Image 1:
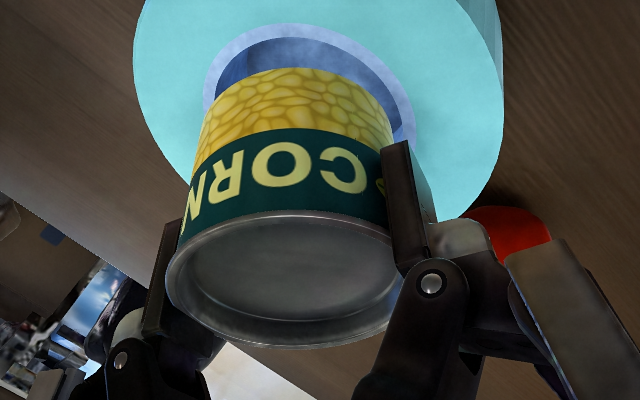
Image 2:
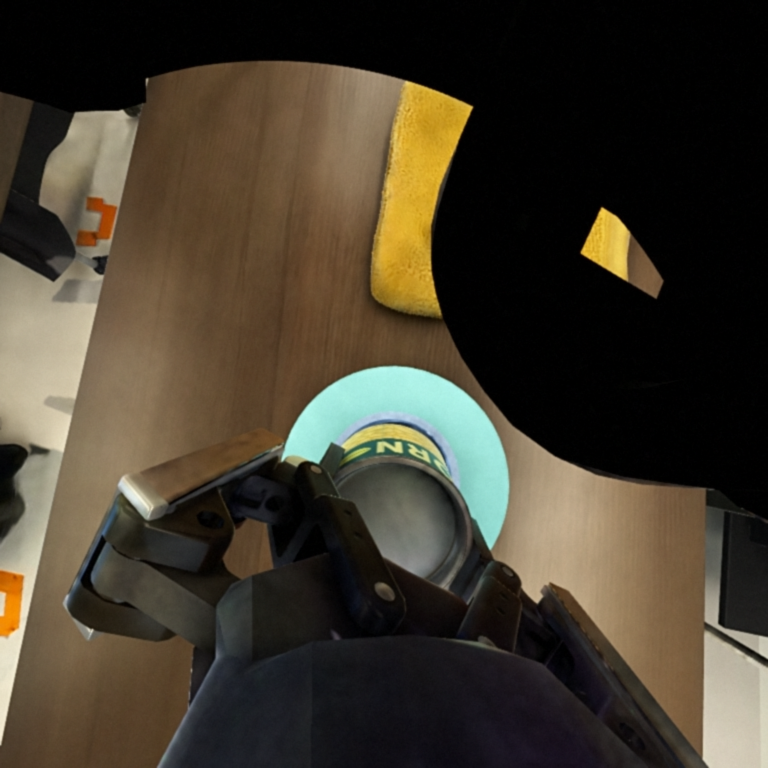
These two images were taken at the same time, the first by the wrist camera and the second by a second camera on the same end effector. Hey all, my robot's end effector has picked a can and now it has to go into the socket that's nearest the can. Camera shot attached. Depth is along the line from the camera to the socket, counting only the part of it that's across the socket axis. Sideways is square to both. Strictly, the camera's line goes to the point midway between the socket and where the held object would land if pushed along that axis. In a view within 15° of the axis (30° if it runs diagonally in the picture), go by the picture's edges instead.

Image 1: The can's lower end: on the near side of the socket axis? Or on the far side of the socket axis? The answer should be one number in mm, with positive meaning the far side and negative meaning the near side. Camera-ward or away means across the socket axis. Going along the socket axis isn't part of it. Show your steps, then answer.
Leading end at [297, 148], socket at [305, 130]
Gap along the axis ≈ 9.7 mm
Pushed straight in, it lands at [305, 131]
Its miss has a component of 1.2 px to the far side
Scale that way ≈ 2.24 px/mm
Offset = 1.2 / 2.24 = 0.5 mm
Answer: +0.5
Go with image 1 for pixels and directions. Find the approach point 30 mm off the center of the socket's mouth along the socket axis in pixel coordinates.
[278, 186]
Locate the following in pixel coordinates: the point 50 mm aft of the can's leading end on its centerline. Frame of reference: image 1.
[296, 275]
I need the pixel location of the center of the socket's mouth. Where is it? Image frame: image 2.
[390, 479]
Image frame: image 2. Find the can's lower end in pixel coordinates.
[388, 481]
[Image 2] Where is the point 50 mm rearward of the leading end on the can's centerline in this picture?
[388, 529]
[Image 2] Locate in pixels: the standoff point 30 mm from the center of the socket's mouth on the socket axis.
[385, 485]
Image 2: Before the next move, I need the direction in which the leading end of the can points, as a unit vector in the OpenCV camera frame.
[0.01, -0.14, 0.99]
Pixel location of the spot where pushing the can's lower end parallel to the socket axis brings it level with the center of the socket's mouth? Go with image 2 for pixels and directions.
[389, 479]
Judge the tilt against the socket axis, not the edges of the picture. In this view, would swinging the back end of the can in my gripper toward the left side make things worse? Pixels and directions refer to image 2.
No
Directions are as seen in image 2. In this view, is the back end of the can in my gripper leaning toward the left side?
No
